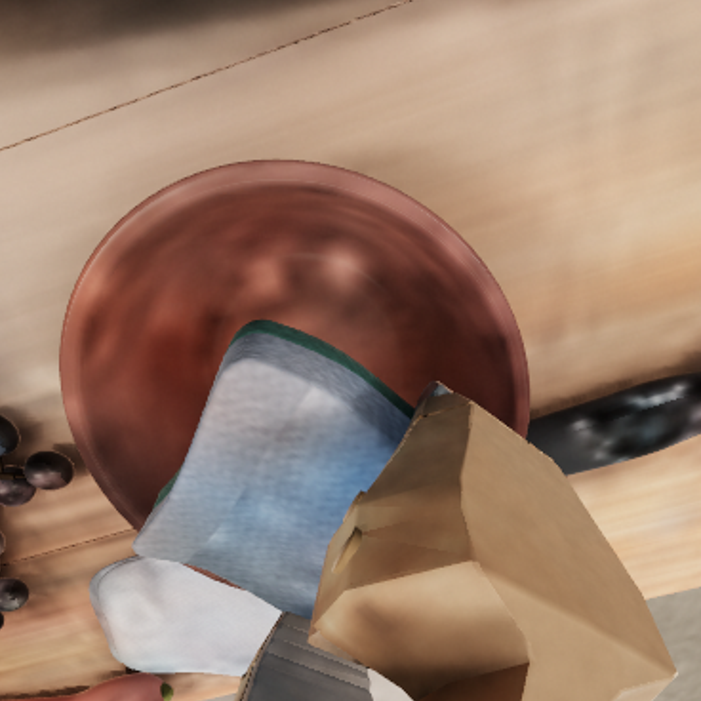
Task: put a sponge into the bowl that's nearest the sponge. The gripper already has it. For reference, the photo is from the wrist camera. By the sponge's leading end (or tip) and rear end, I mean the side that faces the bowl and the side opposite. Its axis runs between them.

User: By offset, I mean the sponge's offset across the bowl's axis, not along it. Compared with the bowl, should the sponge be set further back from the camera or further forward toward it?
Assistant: Further forward

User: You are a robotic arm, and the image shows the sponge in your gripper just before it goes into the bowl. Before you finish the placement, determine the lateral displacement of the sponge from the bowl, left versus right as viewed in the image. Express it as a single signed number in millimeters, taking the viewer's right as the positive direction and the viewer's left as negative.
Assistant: +24 mm

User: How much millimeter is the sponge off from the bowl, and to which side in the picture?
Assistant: 24 mm to the right

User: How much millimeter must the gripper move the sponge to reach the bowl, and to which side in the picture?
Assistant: 24 mm to the left

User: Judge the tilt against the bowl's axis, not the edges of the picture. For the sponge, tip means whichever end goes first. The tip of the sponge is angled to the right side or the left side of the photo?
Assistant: It is angled to the left side.

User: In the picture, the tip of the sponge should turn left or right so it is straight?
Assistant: right
